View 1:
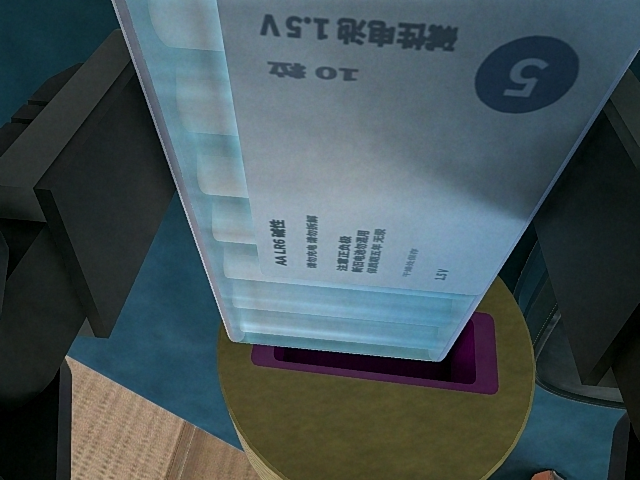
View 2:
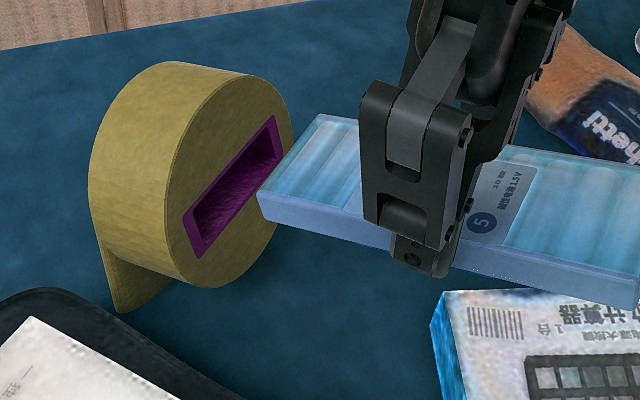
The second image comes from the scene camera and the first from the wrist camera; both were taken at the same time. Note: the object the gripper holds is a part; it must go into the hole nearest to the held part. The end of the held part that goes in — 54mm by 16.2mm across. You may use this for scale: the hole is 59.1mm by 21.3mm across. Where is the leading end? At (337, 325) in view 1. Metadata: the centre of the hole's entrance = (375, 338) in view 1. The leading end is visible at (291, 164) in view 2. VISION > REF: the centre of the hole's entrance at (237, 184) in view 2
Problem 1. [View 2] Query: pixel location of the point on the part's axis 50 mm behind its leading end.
(397, 185)
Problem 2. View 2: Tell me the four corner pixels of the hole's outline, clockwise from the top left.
(267, 124), (276, 160), (204, 247), (191, 211)
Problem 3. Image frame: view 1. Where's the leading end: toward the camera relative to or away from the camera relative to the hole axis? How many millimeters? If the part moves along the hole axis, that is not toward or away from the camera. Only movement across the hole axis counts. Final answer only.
Toward, 8.8 mm
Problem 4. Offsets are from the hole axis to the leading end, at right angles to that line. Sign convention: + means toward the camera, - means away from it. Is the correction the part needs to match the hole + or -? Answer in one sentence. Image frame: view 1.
The correction is -.
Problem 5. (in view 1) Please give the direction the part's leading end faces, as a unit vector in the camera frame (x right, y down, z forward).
[-0.01, 0.51, 0.86]
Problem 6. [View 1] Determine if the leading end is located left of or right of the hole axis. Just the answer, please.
Left
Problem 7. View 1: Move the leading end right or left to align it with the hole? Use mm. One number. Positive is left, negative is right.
-11.0
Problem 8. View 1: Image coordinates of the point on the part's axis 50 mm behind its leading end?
(349, 219)
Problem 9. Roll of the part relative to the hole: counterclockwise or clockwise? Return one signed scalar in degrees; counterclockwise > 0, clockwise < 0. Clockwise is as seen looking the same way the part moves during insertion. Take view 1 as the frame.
1.5
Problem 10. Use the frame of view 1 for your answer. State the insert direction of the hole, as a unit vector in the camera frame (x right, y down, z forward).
[-0.02, 0.56, 0.83]
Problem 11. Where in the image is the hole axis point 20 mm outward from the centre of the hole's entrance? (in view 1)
(383, 307)
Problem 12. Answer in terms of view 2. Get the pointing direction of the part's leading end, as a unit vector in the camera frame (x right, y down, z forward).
[-0.85, -0.19, 0.49]
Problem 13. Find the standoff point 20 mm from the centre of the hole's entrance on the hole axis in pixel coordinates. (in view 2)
(275, 194)
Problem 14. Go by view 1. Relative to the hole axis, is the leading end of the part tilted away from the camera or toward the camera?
Away
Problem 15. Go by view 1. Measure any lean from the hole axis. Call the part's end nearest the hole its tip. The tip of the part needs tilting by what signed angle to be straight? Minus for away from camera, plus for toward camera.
+3.4°
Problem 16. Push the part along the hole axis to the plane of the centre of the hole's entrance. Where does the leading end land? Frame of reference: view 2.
(247, 153)
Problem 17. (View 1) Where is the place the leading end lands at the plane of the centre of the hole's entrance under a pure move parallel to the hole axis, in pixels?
(333, 358)
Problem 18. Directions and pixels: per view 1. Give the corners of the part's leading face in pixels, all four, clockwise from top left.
(239, 288), (441, 307), (442, 363), (229, 343)
